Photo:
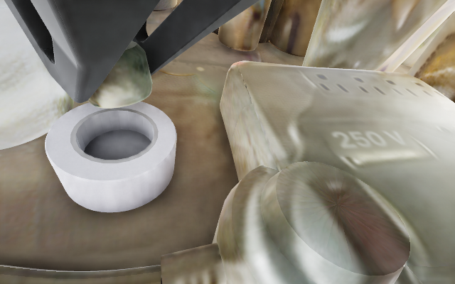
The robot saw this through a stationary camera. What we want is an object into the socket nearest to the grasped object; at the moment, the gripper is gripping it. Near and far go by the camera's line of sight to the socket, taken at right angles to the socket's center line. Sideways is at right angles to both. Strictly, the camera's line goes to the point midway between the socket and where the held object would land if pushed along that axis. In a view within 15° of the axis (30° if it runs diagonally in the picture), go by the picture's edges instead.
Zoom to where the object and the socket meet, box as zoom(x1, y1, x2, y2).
zoom(60, 30, 230, 200)
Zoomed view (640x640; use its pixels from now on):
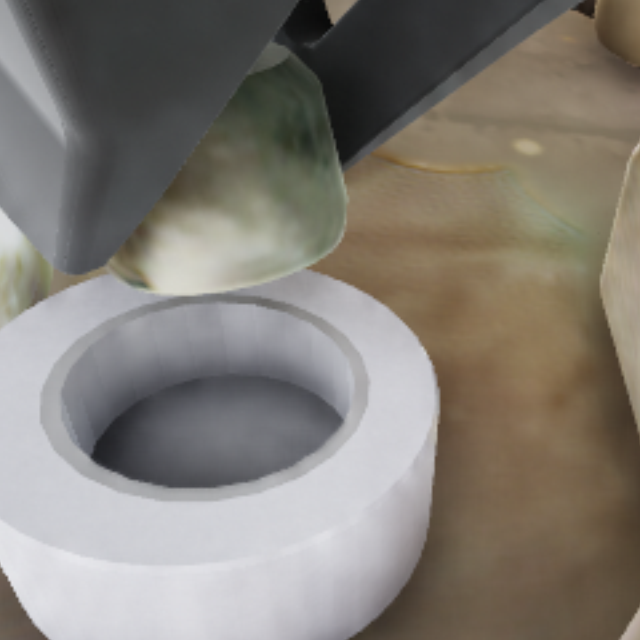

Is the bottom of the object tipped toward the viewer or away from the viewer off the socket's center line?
toward

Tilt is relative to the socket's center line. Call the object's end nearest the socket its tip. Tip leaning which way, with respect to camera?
Toward the camera.

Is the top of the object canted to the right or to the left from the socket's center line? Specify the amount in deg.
left, 9°

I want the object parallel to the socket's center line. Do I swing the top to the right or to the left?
right

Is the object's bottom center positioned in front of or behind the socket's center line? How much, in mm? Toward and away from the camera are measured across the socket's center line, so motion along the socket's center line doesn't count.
behind, 13.1 mm

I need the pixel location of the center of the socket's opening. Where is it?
(215, 385)

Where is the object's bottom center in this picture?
(232, 244)

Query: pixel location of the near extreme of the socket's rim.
(229, 486)

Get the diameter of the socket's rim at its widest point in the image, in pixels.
296 px

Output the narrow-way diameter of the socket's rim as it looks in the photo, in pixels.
185 px

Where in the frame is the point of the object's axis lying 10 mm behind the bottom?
(199, 144)

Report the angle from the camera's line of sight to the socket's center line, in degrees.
46°

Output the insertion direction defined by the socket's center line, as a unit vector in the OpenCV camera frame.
[-0.22, 0.69, 0.69]

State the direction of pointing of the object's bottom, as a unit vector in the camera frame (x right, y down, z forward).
[0.02, 0.81, 0.59]

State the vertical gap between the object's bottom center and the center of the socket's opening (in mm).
6.7 mm

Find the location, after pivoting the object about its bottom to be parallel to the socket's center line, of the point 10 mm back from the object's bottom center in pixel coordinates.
(219, 153)
